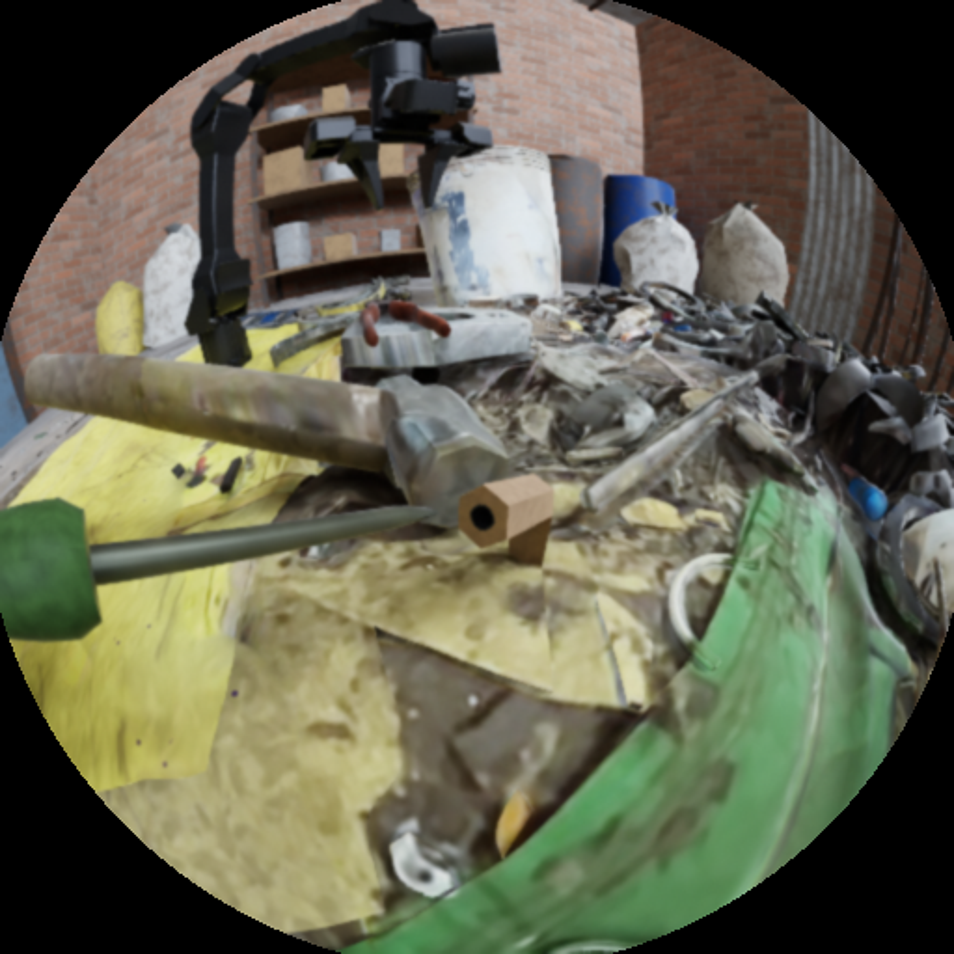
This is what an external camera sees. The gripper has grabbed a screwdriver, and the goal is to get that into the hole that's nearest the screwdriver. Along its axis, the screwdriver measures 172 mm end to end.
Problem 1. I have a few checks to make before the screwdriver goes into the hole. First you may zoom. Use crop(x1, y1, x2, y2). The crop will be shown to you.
crop(360, 390, 570, 600)
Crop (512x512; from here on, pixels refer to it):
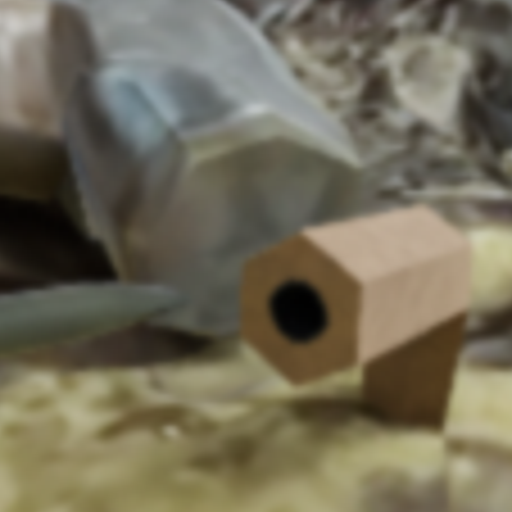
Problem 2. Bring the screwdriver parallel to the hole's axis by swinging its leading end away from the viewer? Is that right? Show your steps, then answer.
If it were straight, the screwdriver would be seen about 43° from end-on
It's seen about 35° from end-on
Its rear end leans 43 - 35 = 8° toward the viewer, so its leading end points away from the viewer
So: No
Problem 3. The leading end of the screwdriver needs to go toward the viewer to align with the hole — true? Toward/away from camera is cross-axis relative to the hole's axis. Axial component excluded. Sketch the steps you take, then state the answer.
Leading end at [173, 294], hole at [298, 311]
Gap along the axis ≈ 6.1 mm
Pushed straight in, it lands at [211, 285]
Its miss has a component of 75.6 px away from the viewer
Scale that way ≈ 7.57 px/mm
Offset = 75.6 / 7.57 = 10.0 mm
So: Yes
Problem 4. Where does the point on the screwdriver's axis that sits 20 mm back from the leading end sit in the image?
[39, 320]
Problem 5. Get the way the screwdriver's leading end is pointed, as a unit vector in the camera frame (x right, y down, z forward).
[0.45, -0.02, 0.89]
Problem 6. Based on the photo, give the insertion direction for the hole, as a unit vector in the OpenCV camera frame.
[0.55, -0.09, 0.83]
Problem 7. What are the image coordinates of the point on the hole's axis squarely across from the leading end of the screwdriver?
[263, 324]
